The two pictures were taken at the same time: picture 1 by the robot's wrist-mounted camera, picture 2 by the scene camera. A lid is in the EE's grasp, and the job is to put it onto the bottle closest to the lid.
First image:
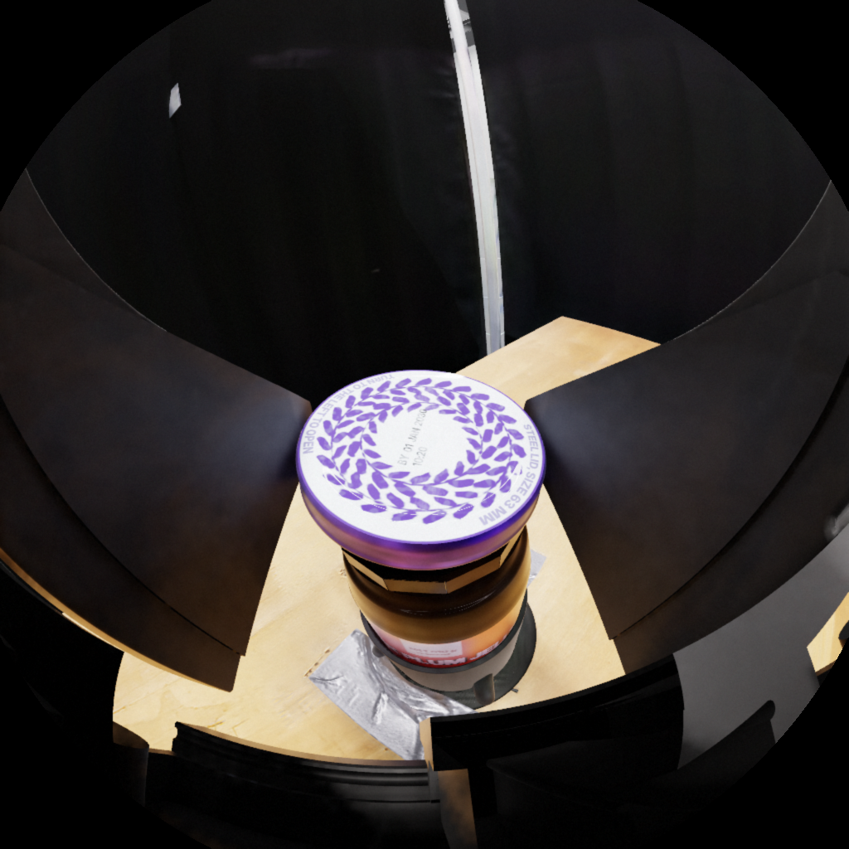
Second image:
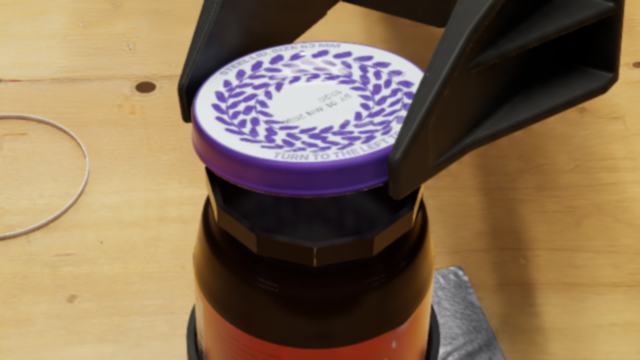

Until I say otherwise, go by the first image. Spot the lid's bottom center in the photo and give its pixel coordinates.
(420, 458)

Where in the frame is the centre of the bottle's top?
(426, 494)

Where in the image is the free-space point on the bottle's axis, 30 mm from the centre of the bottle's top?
(412, 413)

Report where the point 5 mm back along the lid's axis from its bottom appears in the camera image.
(421, 445)

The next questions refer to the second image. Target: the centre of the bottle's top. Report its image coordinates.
(315, 169)

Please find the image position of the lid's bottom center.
(316, 127)

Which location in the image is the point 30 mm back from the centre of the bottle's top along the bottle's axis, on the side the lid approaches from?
(317, 83)

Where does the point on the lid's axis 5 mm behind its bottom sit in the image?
(315, 111)

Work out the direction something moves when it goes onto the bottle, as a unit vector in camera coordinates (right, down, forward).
[-0.02, 0.74, 0.68]

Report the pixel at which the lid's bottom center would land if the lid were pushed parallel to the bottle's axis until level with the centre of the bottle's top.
(315, 168)

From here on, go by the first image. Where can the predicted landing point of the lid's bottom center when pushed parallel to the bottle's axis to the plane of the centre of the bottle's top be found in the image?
(426, 494)

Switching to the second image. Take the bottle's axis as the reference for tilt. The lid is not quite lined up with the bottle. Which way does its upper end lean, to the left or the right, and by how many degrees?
To the left, 4°

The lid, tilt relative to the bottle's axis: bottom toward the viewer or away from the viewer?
Toward

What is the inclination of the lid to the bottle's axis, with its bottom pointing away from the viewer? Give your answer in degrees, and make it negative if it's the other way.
-9

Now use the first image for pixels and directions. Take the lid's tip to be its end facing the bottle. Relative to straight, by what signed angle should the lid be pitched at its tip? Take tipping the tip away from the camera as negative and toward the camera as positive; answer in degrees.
+5°
